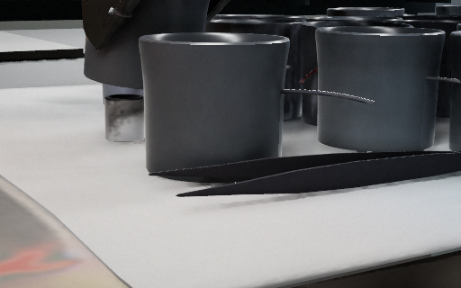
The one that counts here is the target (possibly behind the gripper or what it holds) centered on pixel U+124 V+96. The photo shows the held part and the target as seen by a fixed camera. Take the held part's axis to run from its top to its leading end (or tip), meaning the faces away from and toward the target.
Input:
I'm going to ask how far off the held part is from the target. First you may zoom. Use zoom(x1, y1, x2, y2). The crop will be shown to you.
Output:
zoom(70, 0, 260, 190)
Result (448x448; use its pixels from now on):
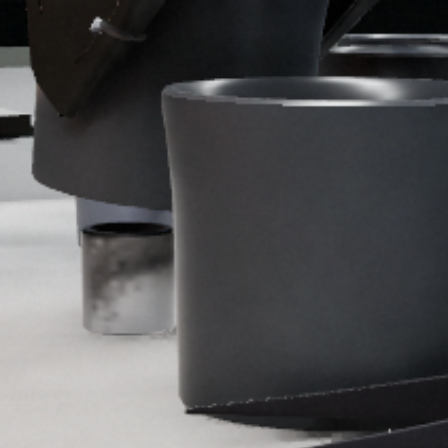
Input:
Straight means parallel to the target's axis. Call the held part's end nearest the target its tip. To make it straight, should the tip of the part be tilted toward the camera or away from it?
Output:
The tip should be tilted 4° toward the camera.
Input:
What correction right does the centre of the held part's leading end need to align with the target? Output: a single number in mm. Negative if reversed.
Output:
-7.6
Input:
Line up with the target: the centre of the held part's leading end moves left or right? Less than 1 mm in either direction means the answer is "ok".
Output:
left
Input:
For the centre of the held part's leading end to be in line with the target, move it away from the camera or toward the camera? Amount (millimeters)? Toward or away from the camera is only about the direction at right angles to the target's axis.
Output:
Hard to tell from this view: somewhere between 10.0 mm toward and 3.0 mm away. A closer look or another angle would help.
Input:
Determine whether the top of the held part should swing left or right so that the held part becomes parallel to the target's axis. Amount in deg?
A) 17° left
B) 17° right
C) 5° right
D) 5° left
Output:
D
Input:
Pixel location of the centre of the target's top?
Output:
(128, 227)
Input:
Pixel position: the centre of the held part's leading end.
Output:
(167, 185)
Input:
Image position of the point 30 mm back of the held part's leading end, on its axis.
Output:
(181, 31)
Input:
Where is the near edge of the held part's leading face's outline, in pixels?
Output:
(168, 211)
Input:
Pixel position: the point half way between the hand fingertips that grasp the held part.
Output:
(137, 60)
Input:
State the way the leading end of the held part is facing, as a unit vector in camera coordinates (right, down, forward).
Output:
[-0.11, 0.96, 0.24]
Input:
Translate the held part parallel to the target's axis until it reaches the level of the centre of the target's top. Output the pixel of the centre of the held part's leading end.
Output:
(167, 221)
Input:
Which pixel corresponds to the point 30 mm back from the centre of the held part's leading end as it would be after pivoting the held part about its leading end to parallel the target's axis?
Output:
(166, 29)
